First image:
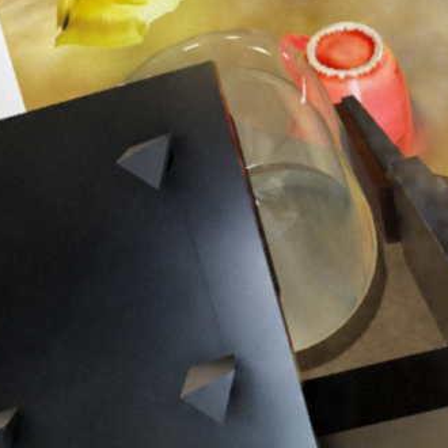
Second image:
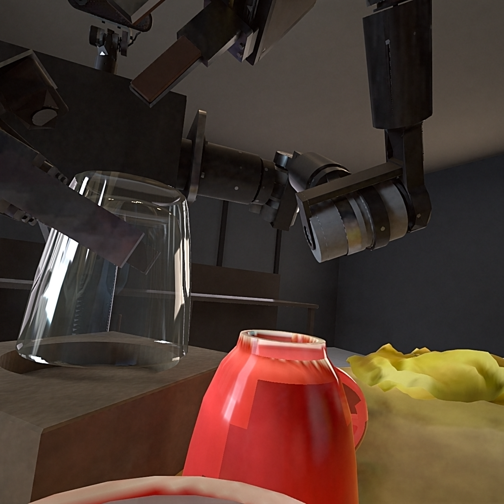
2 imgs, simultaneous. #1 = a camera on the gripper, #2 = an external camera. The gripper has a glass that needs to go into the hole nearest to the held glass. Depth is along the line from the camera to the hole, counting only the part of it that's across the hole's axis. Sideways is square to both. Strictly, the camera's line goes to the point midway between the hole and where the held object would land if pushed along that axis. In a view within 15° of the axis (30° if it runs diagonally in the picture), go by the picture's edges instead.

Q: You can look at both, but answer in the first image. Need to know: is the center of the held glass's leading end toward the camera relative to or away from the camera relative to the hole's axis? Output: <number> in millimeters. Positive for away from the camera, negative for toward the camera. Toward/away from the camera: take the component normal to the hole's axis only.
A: 4.6
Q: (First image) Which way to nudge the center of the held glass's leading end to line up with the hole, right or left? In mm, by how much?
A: right, 0.5 mm
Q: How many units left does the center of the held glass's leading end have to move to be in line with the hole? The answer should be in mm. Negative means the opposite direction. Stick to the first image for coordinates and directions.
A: -0.5
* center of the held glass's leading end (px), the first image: [272, 244]
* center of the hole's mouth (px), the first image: [279, 258]
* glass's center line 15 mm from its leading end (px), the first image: [263, 226]
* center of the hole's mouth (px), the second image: [97, 356]
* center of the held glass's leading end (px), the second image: [109, 349]
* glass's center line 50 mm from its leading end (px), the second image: [124, 247]
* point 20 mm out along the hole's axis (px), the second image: [104, 313]
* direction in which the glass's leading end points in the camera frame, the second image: [-0.10, 0.99, -0.13]
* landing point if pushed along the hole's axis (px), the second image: [108, 356]
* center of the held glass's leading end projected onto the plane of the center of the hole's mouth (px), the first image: [273, 248]
